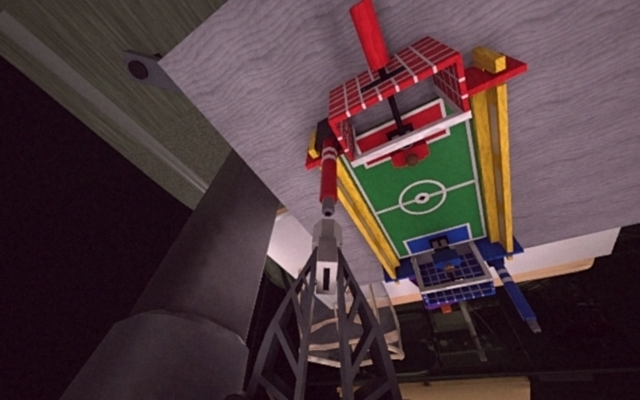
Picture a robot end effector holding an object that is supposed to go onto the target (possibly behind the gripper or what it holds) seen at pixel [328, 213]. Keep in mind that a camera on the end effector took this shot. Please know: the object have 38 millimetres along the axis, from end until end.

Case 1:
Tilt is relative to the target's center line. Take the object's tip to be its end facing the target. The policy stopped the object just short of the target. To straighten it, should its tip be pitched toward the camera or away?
Its tip should be pitched toward the camera.
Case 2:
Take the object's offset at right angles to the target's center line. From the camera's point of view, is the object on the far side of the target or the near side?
The near side
